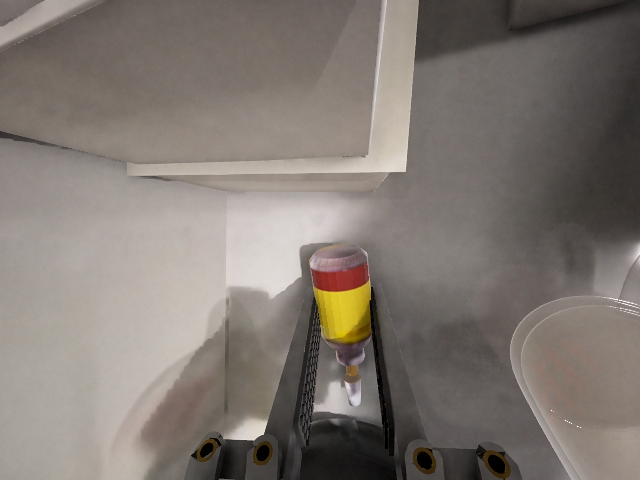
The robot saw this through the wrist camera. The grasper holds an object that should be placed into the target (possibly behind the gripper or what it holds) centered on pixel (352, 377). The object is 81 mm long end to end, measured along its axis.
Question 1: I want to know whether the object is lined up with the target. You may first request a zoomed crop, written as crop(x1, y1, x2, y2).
crop(310, 320, 410, 420)
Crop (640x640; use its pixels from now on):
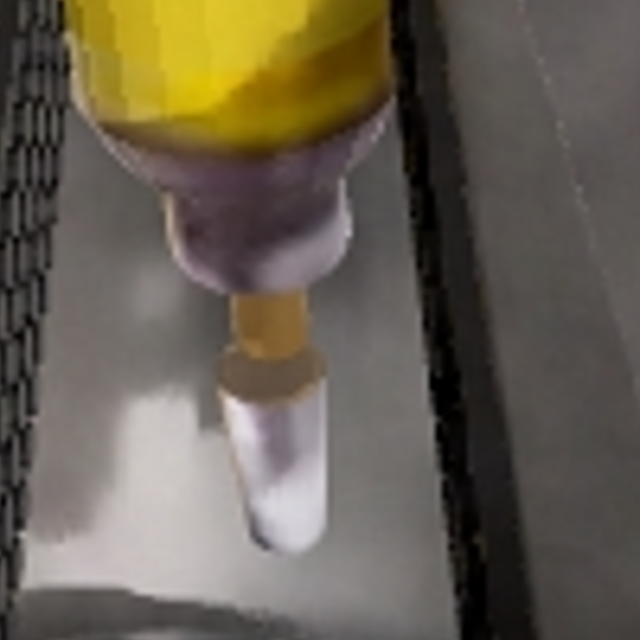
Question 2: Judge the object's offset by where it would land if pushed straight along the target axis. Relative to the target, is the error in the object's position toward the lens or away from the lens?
Away from the lens
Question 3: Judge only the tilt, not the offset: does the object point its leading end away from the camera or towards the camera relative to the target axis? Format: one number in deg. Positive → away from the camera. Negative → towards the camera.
+7
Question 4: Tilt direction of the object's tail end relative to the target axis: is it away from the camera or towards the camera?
towards
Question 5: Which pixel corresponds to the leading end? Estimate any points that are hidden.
(272, 331)
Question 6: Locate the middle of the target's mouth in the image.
(269, 369)
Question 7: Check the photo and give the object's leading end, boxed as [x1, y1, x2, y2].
[235, 303, 309, 360]
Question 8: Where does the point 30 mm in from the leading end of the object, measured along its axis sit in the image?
(238, 65)
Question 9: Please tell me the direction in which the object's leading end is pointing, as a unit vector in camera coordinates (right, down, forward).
[0.14, 0.96, 0.23]
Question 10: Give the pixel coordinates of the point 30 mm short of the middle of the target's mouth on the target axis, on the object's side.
(239, 74)
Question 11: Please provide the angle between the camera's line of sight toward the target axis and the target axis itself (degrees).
54 degrees
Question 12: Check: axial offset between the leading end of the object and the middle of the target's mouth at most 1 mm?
yes
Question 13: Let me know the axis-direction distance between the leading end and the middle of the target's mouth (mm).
1 mm
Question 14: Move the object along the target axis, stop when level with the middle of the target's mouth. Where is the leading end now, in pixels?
(273, 339)
